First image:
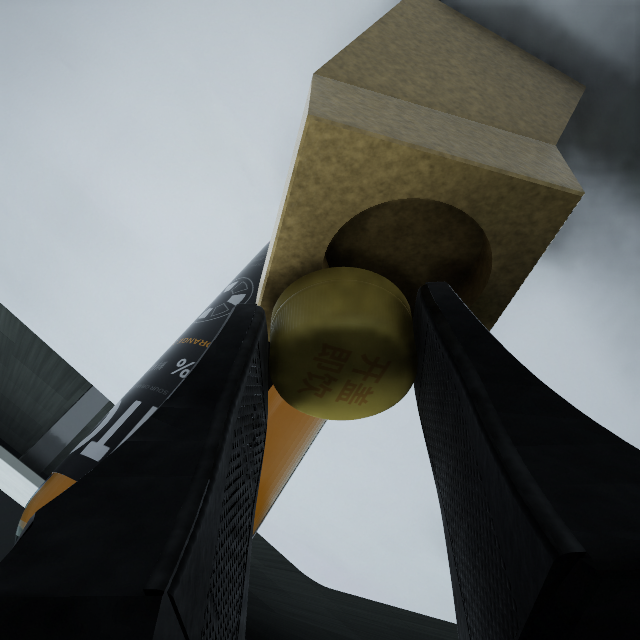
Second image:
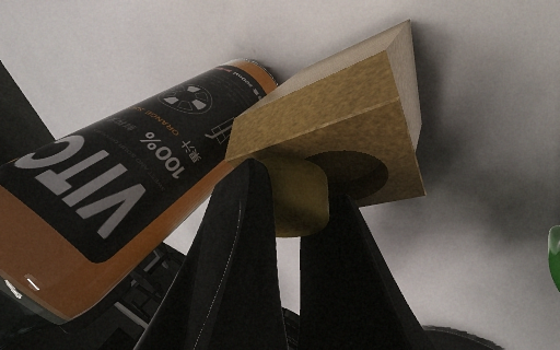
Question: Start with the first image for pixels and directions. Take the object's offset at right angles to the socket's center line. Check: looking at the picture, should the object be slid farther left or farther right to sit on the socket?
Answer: Farther right

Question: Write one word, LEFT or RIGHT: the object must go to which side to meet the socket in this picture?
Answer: RIGHT

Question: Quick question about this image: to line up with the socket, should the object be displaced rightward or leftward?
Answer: It should be displaced rightward.

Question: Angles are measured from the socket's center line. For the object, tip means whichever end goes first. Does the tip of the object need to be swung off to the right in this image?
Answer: Yes.

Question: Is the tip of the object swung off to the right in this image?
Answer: No.

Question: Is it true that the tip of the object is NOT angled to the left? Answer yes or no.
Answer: no

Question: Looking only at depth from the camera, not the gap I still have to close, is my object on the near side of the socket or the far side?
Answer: It's on the far side.
